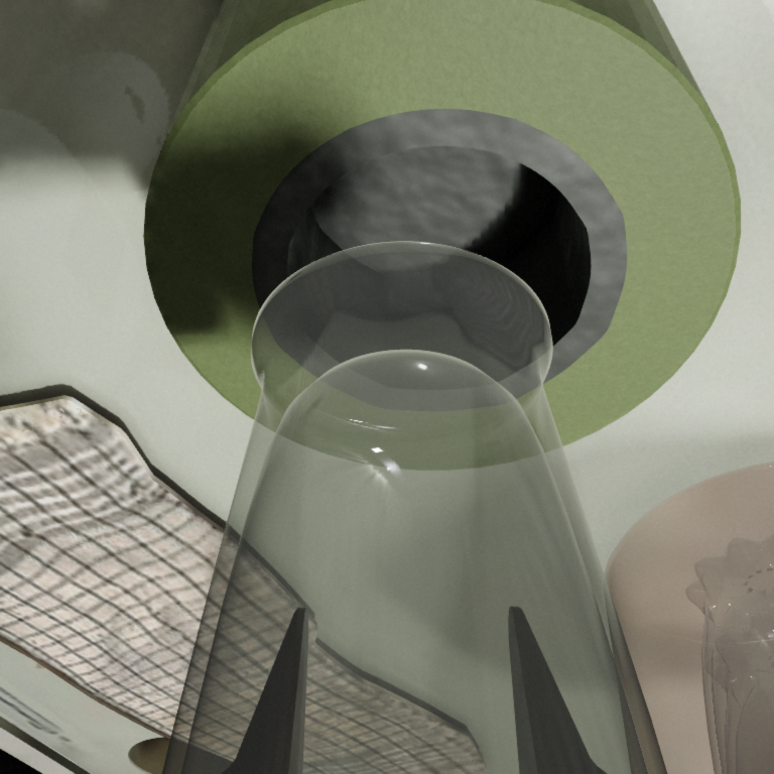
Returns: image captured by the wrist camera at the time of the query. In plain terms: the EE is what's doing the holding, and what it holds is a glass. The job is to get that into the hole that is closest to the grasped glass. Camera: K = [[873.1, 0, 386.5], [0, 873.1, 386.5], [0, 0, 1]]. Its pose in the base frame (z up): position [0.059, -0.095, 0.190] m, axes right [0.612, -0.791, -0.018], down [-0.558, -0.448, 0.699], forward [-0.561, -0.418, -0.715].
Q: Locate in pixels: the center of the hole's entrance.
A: (438, 284)
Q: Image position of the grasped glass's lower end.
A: (401, 343)
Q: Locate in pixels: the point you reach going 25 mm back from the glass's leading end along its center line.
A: (403, 451)
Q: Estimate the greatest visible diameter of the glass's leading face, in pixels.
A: 289 px
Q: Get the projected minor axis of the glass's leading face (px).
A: 190 px
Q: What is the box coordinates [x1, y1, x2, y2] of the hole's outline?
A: [286, 146, 591, 390]
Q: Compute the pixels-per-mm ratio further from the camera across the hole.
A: 4.0
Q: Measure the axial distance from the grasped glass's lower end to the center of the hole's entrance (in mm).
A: 11.4 mm
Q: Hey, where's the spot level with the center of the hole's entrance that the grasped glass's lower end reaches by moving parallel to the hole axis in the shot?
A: (401, 306)
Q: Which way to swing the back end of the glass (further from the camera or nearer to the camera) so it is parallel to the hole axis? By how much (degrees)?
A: Nearer, 8 degrees
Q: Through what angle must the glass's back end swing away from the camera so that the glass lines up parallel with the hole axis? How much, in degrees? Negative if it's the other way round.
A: -8
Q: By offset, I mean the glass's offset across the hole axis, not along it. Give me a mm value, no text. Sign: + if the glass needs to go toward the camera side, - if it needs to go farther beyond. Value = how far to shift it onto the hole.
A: 5.4
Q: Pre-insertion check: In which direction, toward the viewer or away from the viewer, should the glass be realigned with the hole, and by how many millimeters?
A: Toward the viewer, 5.4 mm
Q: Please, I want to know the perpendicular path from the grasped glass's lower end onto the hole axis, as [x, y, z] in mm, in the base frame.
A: [8.9, -2.2, 0.0]
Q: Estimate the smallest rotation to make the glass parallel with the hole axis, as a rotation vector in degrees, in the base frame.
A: [-6, 5, 0]
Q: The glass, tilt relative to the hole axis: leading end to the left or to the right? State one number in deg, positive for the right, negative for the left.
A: -1
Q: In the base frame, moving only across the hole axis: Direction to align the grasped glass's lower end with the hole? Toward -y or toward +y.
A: -y
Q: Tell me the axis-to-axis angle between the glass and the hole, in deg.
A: 8 degrees
